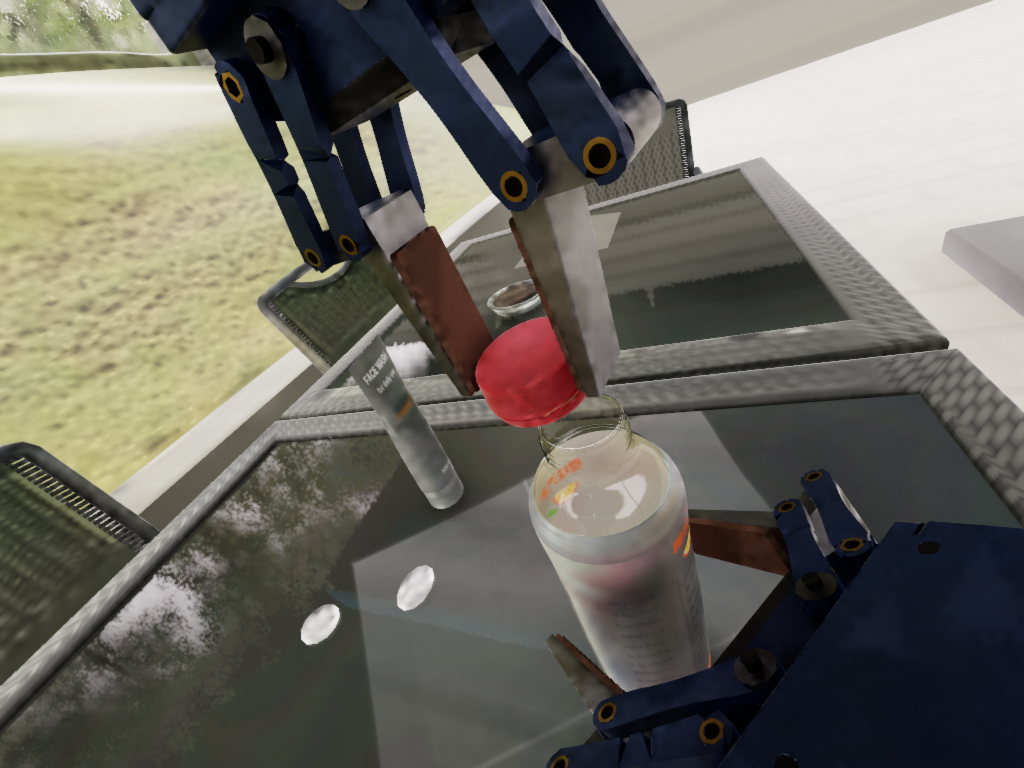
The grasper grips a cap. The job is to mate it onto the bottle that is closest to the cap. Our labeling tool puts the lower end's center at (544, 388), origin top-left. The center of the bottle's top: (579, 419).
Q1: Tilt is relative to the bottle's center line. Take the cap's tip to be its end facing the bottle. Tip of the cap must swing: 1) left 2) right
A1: 1
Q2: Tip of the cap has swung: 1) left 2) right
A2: 2
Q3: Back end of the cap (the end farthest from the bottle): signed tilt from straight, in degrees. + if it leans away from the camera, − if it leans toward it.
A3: -6°
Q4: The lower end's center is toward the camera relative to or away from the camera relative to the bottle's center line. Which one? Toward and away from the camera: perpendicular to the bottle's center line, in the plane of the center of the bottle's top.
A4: Away
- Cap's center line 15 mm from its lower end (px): (527, 357)
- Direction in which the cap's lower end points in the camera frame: [0.43, 0.69, 0.58]
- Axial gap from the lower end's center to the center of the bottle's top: 10 mm
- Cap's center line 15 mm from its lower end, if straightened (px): (532, 352)
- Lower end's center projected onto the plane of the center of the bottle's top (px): (552, 410)
